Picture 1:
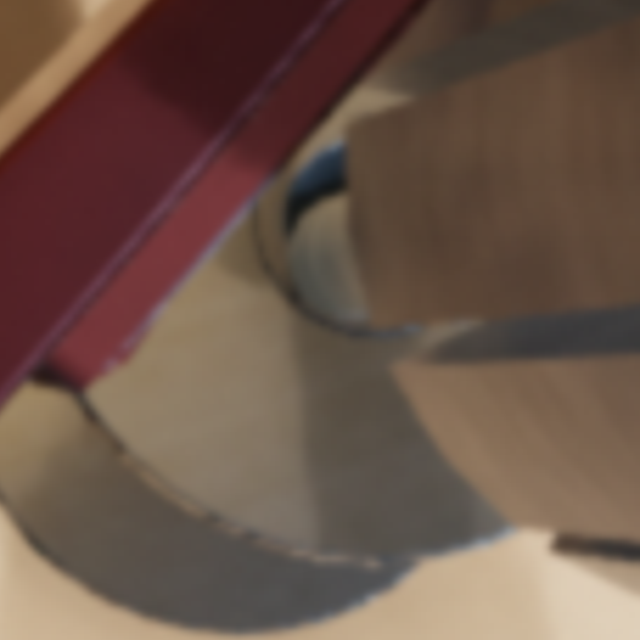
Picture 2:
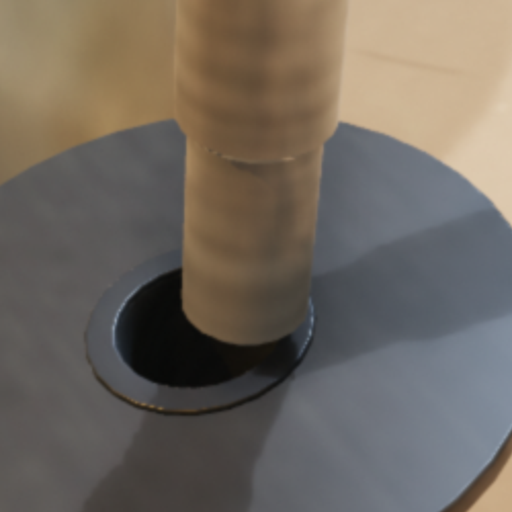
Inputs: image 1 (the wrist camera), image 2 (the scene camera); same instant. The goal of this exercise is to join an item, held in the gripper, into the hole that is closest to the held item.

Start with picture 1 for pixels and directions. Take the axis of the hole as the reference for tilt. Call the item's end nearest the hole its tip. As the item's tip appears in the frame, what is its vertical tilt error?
Tip tilted up
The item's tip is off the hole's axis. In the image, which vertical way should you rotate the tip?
Down
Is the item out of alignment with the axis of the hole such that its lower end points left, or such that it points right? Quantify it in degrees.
left, 4°
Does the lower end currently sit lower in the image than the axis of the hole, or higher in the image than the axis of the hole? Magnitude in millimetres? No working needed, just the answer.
lower, 4 mm
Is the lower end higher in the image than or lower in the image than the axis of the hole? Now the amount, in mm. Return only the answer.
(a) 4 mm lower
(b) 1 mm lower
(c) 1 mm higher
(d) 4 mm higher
a
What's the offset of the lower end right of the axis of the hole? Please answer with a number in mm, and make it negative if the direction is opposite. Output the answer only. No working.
-3
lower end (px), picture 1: (346, 257)
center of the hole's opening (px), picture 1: (371, 223)
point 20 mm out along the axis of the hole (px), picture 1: (432, 156)
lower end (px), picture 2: (244, 311)
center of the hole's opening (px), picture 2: (199, 323)
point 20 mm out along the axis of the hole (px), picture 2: (159, 135)
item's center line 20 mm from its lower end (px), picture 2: (257, 100)
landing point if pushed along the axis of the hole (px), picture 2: (249, 338)
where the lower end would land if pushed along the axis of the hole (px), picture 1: (338, 266)
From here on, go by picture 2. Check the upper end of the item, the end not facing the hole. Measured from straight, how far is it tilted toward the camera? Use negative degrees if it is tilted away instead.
-3°
